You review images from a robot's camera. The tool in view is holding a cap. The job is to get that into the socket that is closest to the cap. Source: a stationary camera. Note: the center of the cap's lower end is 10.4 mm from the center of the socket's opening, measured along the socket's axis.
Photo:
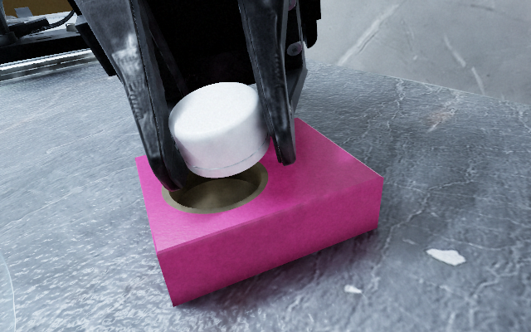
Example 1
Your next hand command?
Swing the cap's back end 10 degrees right and 11 degrees away from the camera, pivoting on its lower end. Move the cap 6 mm left and 4 mm toward the camera. Then push it straight in.

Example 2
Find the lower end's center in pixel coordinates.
[227, 146]

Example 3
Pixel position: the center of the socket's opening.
[215, 180]

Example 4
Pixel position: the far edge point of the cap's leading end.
[221, 121]

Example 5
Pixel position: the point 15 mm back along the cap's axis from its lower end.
[213, 109]

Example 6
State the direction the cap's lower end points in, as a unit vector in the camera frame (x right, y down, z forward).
[0.20, 0.70, 0.68]

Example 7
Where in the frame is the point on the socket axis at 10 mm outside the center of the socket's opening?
[211, 154]

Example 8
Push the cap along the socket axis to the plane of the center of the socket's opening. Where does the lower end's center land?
[230, 172]

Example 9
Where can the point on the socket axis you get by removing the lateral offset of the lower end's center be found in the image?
[210, 153]

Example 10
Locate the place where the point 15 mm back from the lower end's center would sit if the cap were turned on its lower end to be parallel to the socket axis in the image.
[221, 104]
